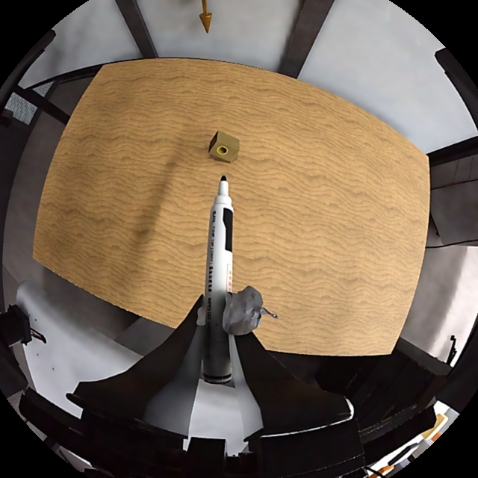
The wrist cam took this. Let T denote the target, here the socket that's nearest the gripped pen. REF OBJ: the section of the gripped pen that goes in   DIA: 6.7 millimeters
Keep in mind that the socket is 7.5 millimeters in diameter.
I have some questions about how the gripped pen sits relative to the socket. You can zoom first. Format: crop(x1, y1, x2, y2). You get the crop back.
crop(160, 120, 260, 220)
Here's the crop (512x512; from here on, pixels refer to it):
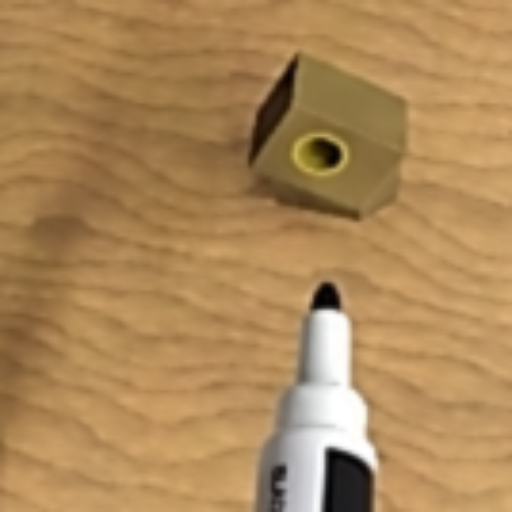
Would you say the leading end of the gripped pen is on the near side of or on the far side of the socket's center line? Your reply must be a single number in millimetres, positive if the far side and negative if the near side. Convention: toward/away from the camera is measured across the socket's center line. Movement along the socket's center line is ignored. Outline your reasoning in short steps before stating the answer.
Leading end at (327, 284), socket at (319, 154)
Gap along the axis ≈ 31.2 mm
Pushed straight in, it lands at (337, 139)
Its miss has a component of 16.7 px to the near side
Scale that way ≈ 4.54 px/mm
Offset = 16.7 / 4.54 = 3.7 mm
So: -3.7
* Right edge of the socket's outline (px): (343, 156)
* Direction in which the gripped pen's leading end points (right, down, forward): [0.01, -0.93, 0.37]
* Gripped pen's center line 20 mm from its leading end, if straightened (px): (321, 401)
